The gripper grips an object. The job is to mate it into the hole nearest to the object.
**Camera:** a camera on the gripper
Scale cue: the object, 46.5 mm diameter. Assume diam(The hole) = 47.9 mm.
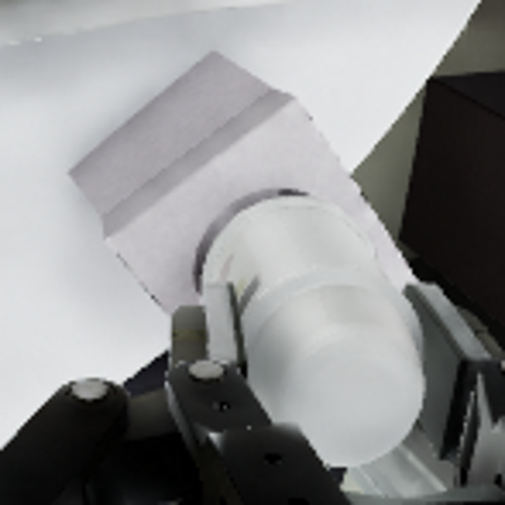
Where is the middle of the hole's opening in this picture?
(275, 269)
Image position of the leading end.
(291, 284)
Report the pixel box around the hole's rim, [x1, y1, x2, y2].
[194, 188, 353, 345]
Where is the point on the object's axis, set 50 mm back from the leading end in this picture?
(330, 359)
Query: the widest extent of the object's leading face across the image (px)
180 px
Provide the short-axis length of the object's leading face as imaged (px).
170 px
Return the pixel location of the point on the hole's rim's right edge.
(353, 267)
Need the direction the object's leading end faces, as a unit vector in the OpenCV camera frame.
[0.00, -0.34, 0.94]
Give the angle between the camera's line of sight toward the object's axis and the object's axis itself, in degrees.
19.4°
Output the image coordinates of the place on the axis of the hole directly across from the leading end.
(300, 300)
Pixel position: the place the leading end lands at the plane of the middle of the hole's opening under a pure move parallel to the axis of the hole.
(267, 255)
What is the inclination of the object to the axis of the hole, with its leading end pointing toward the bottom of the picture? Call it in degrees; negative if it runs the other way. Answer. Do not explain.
+1.8
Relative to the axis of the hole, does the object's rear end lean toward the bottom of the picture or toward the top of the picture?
up
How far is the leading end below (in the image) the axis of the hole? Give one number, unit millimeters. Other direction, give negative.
-4.2
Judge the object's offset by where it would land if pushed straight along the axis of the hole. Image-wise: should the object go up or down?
Down
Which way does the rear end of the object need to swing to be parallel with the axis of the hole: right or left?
right
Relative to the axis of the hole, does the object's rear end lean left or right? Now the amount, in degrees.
left, 6.5°
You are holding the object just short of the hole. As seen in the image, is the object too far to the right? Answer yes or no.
No
